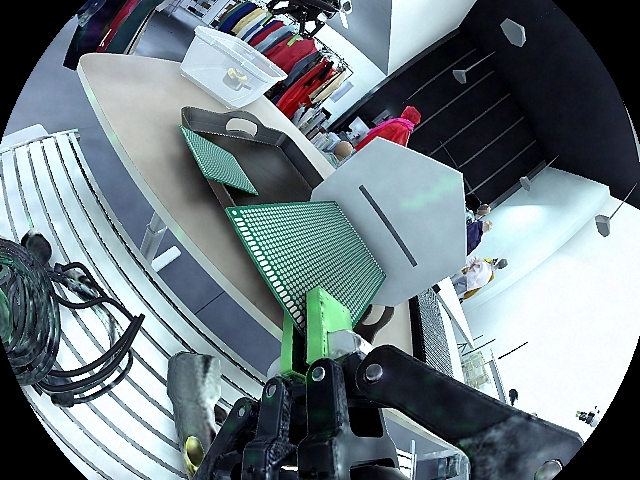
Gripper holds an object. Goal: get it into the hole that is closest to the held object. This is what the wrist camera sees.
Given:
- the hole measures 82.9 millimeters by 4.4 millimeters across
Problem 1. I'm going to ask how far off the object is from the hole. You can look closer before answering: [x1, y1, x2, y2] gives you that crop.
[220, 120, 430, 330]
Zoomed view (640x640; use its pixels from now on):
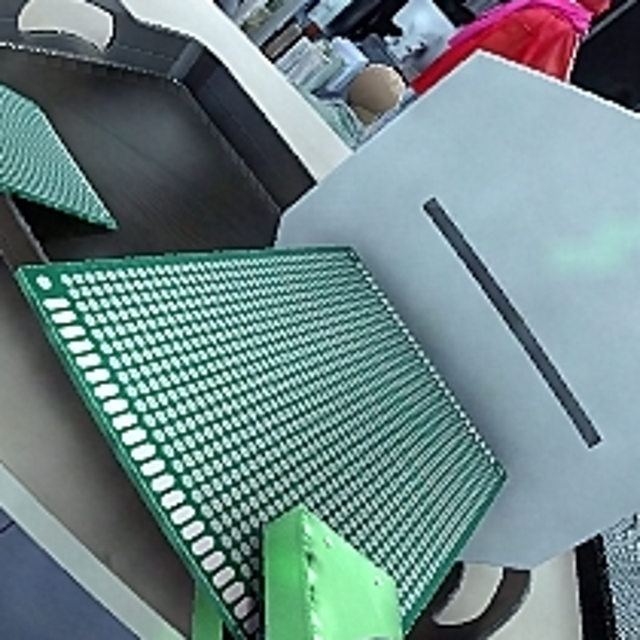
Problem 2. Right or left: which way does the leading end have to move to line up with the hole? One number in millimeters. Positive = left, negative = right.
-23.7
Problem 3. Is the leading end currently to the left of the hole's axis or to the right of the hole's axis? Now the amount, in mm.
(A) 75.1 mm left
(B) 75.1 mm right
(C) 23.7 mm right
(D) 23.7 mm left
D
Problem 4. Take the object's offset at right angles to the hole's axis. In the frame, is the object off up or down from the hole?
down
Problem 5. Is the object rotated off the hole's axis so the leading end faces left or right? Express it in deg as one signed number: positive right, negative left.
4
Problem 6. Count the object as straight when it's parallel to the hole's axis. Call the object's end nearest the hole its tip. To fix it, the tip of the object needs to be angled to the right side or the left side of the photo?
It needs to be angled to the left side.
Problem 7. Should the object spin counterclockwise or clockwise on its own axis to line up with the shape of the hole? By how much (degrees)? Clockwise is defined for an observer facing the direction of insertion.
1° clockwise
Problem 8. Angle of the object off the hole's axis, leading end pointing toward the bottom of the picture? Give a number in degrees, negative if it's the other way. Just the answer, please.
2
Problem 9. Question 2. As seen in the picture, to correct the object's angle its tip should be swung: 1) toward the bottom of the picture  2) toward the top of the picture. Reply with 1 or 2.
2
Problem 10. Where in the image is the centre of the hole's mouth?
(515, 322)
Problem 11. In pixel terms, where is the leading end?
(428, 360)
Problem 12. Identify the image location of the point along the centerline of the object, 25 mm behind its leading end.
(398, 377)
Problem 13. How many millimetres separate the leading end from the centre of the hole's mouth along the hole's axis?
Unclear from nearly end-on: about 0 to 20 mm. A look from the side would settle it.
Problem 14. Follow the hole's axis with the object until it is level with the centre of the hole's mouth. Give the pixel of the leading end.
(431, 358)
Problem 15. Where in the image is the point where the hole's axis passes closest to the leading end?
(513, 324)
